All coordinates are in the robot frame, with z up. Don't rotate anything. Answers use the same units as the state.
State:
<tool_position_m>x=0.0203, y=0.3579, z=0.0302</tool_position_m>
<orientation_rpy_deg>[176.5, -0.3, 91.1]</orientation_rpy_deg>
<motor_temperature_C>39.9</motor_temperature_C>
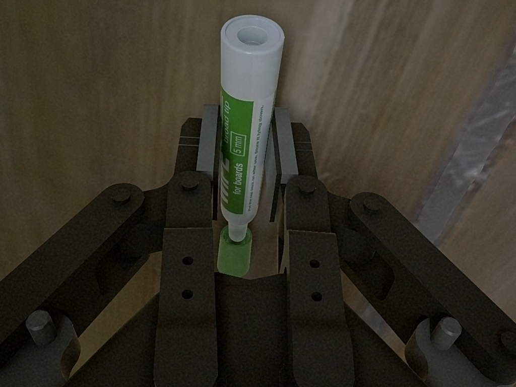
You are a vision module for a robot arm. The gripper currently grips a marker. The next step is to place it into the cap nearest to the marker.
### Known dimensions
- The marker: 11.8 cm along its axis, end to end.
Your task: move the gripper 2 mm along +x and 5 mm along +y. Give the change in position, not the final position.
x=0.0020, y=0.0050, z=0.0000
